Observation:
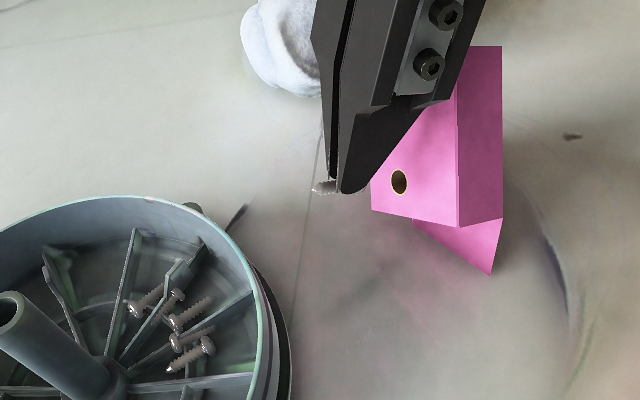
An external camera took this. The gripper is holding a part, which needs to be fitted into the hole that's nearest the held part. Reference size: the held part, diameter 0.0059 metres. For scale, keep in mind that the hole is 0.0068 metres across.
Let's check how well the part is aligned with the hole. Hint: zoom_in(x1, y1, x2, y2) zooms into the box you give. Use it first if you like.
zoom_in(270, 80, 460, 270)
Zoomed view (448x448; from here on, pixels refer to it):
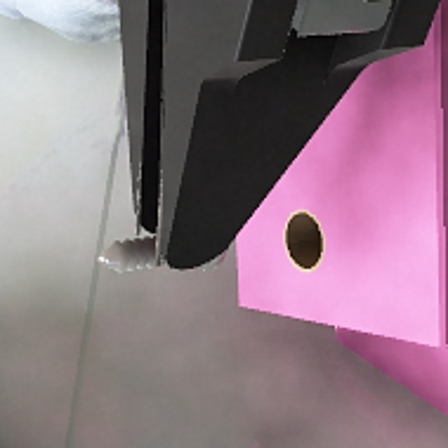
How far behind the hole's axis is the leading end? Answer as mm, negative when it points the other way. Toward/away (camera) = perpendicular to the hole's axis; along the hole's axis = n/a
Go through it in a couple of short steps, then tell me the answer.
Leading end at x=217, y=241, hole at x=303, y=240
Gap along the axis ≈ 15.7 mm
Pushed straight in, it lands at x=325, y=224
Its miss has a component of 23.3 px toward the viewer
Scale that way ≈ 5.43 px/mm
Offset = 23.3 / 5.43 = 4.3 mm
=> -4.3
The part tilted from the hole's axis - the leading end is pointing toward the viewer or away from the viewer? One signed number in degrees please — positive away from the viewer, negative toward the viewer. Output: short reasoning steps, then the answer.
If it were straight, the part would be seen about 55° from end-on
It's seen about 55° from end-on
Its tail end leans 55 - 55 = 0°
=> 0
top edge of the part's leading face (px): x=213, y=214
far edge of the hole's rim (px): x=286, y=243
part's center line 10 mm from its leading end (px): x=141, y=253
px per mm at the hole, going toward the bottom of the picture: 8.3
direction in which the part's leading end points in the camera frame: [0.85, -0.14, 0.50]
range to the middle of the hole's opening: 15.7 cm
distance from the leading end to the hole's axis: 4.5 mm
